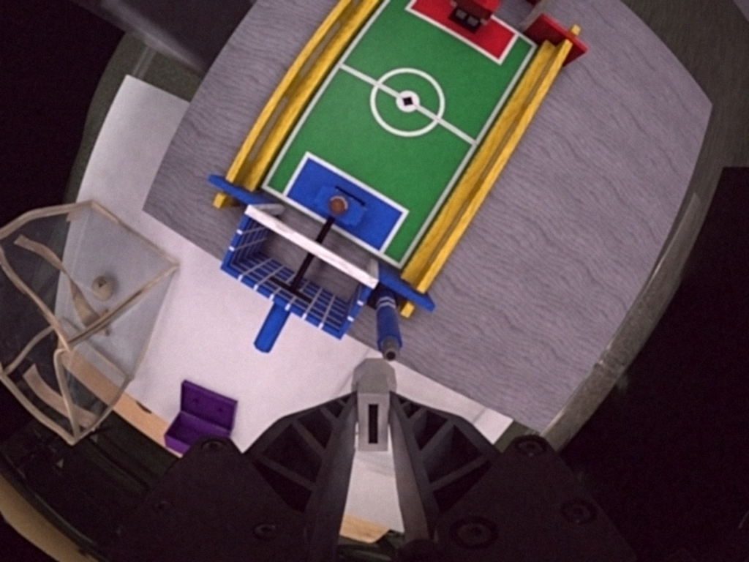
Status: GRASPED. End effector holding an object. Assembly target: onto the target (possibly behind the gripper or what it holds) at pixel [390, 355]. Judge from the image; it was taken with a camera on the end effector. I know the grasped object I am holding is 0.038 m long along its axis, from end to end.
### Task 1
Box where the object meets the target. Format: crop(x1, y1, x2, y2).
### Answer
crop(300, 300, 420, 420)
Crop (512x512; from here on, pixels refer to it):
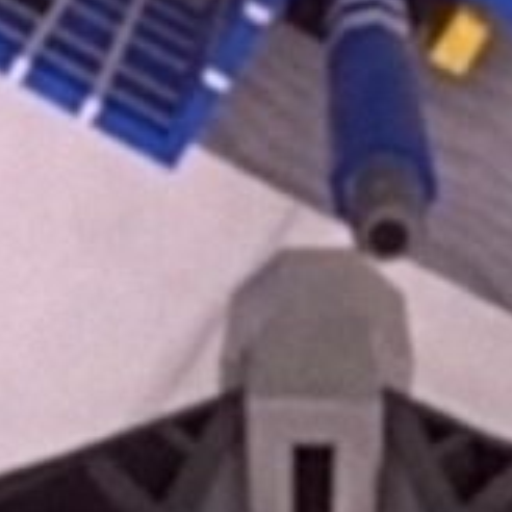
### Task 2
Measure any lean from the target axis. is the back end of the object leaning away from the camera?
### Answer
no
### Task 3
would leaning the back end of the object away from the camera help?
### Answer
yes
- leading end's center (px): (317, 326)
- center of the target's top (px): (388, 237)
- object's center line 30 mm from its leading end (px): (314, 477)
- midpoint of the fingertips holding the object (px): (316, 410)
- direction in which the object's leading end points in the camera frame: [0.01, -0.11, 0.99]
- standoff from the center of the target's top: 1.9 cm
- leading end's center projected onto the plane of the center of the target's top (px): (318, 238)
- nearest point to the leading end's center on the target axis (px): (396, 324)
